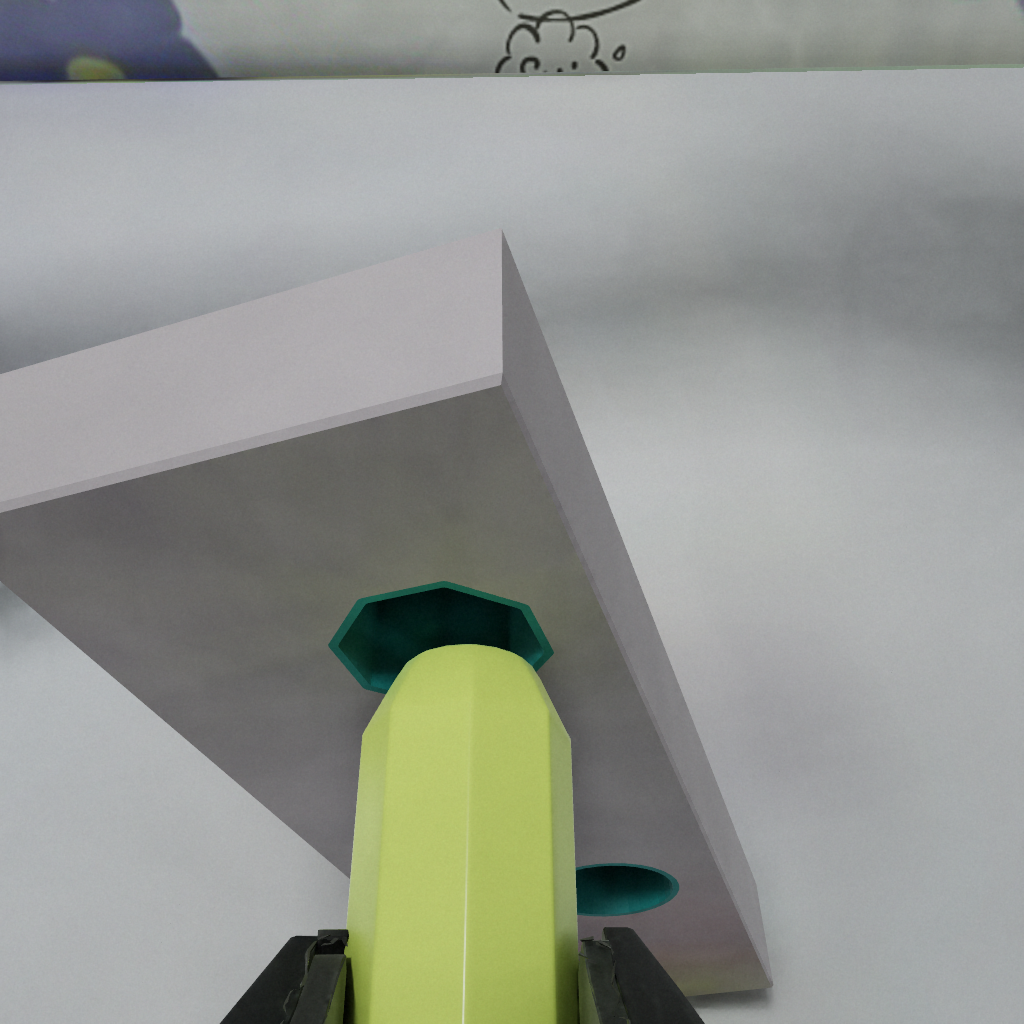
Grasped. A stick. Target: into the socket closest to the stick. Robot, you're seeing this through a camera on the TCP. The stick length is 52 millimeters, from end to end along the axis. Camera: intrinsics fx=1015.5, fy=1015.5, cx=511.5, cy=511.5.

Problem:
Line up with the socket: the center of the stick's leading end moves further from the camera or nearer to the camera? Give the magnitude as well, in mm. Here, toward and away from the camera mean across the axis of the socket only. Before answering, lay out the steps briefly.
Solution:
Leading end at [468, 671], socket at [441, 649]
Gap along the axis ≈ 2.3 mm
Pushed straight in, it lands at [469, 652]
Its miss has a component of 2.4 px further from the camera
Scale that way ≈ 5.49 px/mm
Offset = 2.4 / 5.49 = 0.4 mm
=> Nearer, 0.4 mm
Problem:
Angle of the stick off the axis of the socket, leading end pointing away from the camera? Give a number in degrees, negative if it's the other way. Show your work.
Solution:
If it were straight, the stick would be seen about 58° from end-on
It's seen about 65° from end-on
Its rear end leans 65 - 58 = 7° further from the camera, so its leading end points nearer to the camera
=> -7
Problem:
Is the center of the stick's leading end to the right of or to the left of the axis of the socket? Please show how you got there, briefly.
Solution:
Leading end at [468, 671], socket at [441, 649]
Gap along the axis ≈ 2.3 mm
Pushed straight in, it lands at [469, 652]
Its miss has a component of 27.5 px to the right
Scale that way ≈ 9.91 px/mm
Offset = 27.5 / 9.91 = 2.8 mm
=> Right
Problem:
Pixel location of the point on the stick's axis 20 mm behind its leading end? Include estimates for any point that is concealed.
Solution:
[463, 878]
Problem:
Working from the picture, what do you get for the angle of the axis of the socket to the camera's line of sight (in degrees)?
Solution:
57 degrees
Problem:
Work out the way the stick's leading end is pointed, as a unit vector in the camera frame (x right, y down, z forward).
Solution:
[0.00, -0.83, 0.56]
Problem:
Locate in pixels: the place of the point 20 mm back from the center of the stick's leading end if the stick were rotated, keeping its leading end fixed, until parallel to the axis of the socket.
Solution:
[464, 868]
